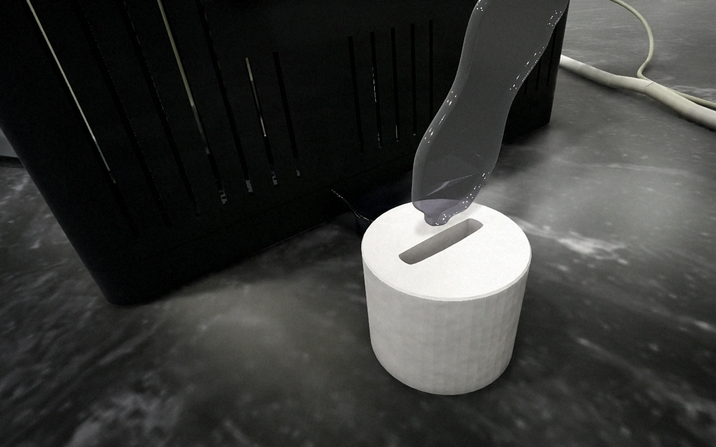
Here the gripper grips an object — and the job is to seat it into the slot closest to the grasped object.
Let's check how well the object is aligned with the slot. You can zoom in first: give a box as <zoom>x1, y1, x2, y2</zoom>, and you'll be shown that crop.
<zoom>230, 0, 630, 400</zoom>
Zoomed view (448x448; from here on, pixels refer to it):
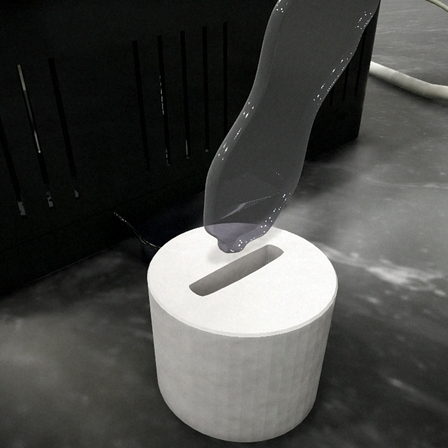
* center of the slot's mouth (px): (238, 269)
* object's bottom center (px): (228, 252)
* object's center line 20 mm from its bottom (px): (263, 170)
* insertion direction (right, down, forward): [0.09, 0.83, 0.56]
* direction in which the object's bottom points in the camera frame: [-0.29, 0.86, 0.41]
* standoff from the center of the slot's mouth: 0.21 cm
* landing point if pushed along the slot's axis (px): (228, 259)
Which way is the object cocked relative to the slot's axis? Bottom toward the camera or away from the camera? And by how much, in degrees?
toward, 13°
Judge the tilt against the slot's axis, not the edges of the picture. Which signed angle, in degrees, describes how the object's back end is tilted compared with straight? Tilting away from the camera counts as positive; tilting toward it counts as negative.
+13°
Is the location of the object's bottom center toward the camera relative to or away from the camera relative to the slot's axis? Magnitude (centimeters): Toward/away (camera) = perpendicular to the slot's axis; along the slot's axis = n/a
away, 0.36 cm
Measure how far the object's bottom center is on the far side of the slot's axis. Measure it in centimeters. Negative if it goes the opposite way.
0.36
